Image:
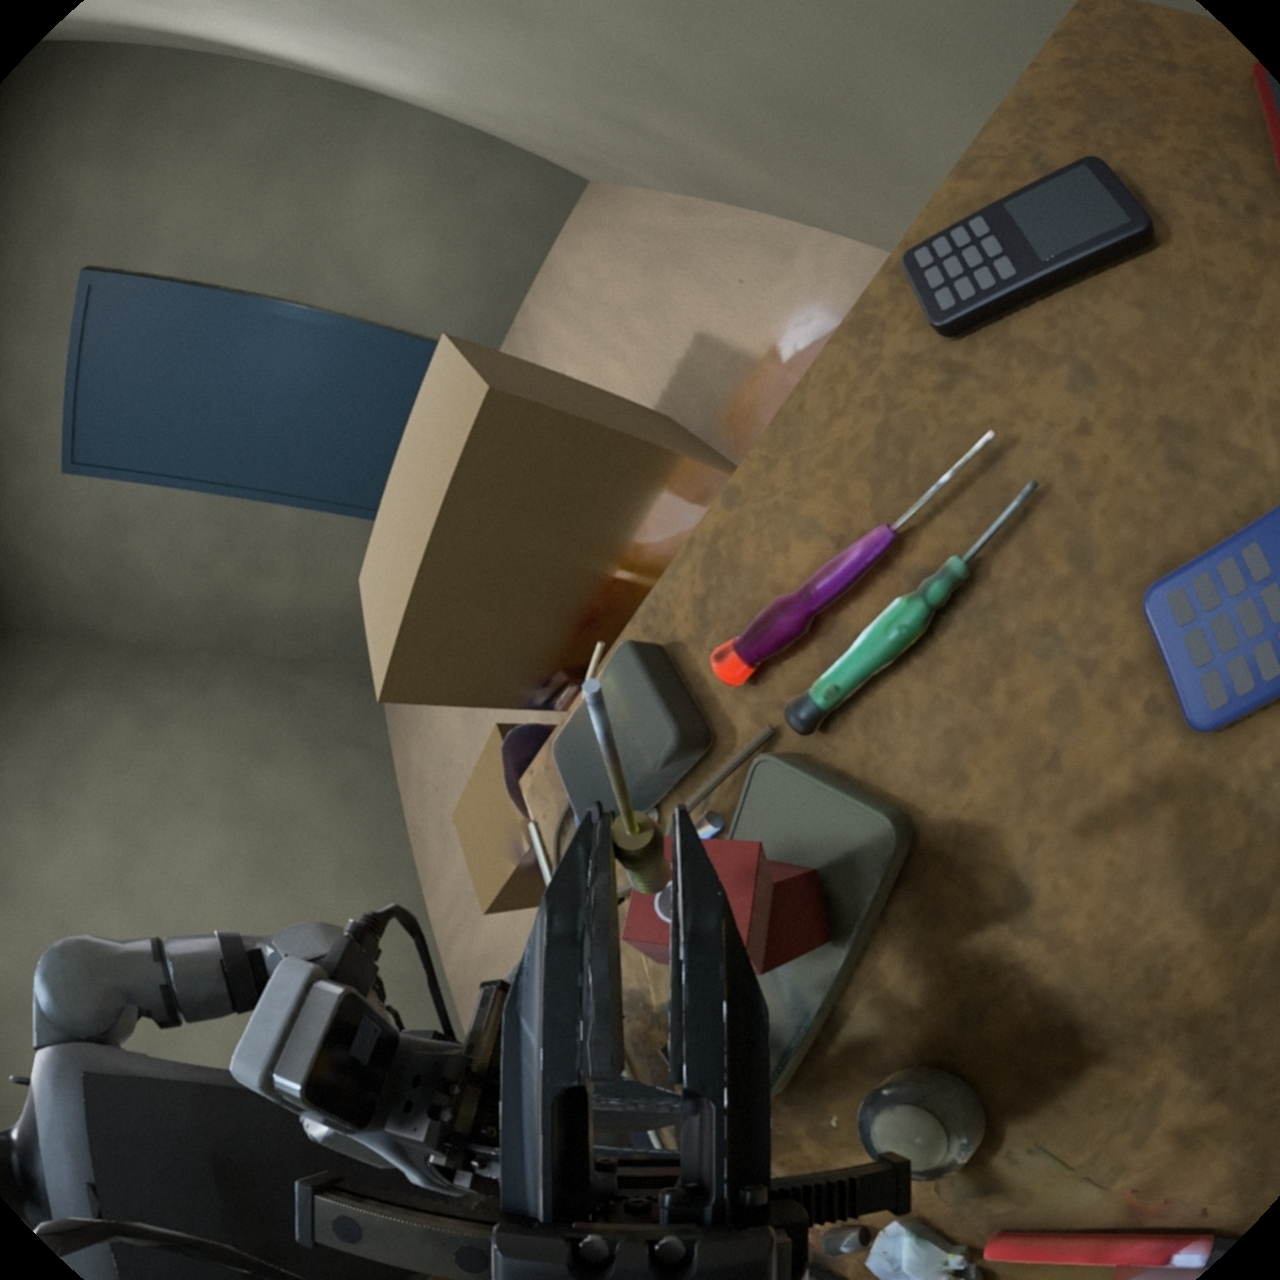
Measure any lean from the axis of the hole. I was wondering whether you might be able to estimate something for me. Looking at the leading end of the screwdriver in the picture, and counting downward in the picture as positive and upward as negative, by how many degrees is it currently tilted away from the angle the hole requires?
-5°
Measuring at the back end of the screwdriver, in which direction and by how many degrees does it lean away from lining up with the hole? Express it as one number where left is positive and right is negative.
-10°
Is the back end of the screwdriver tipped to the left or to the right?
right
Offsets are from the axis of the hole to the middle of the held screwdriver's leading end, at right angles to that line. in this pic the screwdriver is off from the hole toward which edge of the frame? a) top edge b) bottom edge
b
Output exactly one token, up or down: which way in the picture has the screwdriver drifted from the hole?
down
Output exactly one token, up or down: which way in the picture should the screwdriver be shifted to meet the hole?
up
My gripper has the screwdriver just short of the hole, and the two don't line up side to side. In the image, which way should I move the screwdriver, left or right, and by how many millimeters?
Left, 0.7 mm
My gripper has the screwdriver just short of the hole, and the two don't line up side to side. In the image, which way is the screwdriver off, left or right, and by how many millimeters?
Right, 0.7 mm
